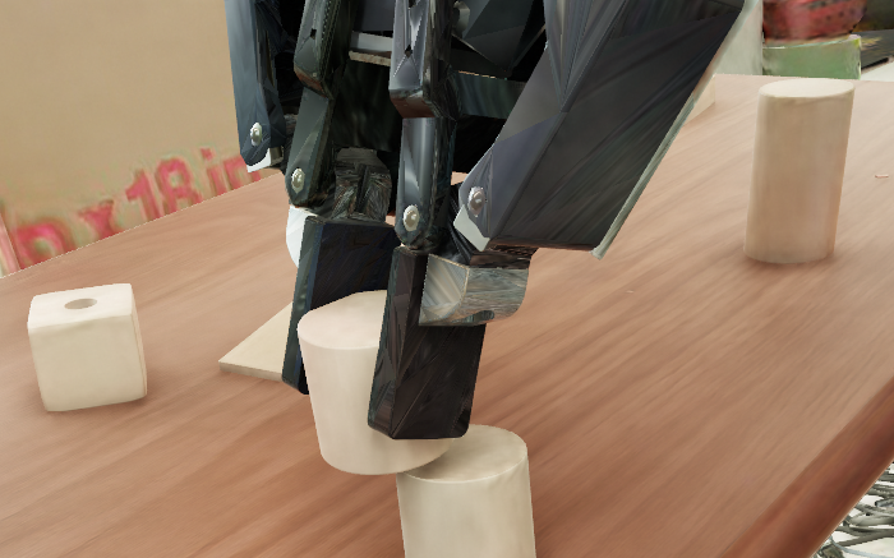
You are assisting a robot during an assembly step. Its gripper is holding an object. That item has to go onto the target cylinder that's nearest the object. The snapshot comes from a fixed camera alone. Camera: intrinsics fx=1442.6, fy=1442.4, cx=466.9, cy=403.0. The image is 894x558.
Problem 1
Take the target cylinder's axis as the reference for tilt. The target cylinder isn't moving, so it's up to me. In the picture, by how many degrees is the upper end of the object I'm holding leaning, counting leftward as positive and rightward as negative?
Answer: 2.5°
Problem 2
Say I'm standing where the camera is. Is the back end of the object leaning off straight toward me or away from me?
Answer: Toward
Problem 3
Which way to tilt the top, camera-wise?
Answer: Away from the camera.
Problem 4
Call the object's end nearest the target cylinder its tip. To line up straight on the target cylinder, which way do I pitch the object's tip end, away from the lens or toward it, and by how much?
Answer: Toward the lens, 3.4°
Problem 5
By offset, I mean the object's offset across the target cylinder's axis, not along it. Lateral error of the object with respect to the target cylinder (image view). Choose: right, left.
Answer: Left
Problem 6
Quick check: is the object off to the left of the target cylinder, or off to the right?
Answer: It's off to the left.
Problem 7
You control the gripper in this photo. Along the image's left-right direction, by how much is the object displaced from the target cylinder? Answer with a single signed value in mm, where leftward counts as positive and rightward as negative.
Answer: +15.2 mm
